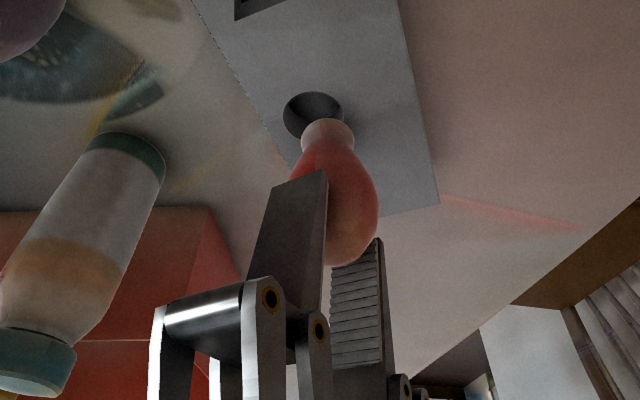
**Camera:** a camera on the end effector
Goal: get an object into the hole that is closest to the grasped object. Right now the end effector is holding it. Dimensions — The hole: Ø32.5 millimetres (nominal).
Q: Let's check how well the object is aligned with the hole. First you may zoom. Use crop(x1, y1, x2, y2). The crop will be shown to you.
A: crop(160, 90, 450, 380)
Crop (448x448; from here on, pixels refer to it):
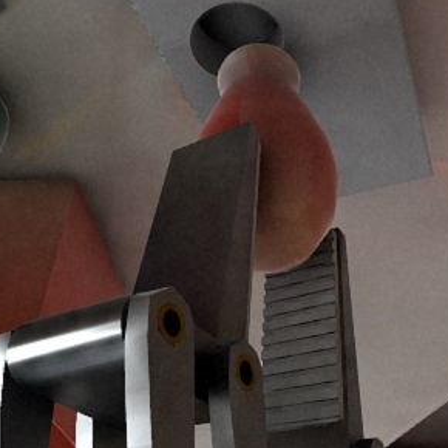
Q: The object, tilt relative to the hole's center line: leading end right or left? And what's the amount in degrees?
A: left, 1 degree
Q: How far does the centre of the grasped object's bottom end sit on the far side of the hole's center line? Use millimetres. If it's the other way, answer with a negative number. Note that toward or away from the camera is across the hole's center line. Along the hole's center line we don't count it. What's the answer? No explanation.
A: 5
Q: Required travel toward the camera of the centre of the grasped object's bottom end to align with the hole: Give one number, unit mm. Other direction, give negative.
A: 5
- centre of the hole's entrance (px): (237, 44)
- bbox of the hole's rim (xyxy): [190, 2, 283, 80]
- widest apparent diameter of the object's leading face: 79 px
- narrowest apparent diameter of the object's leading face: 63 px
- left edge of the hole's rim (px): (189, 43)
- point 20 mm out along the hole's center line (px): (236, 80)
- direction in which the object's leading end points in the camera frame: [-0.01, -0.73, 0.68]
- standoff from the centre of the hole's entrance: 10 mm
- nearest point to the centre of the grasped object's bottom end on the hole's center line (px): (236, 62)
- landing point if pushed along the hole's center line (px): (258, 56)
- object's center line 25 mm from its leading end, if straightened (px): (259, 125)
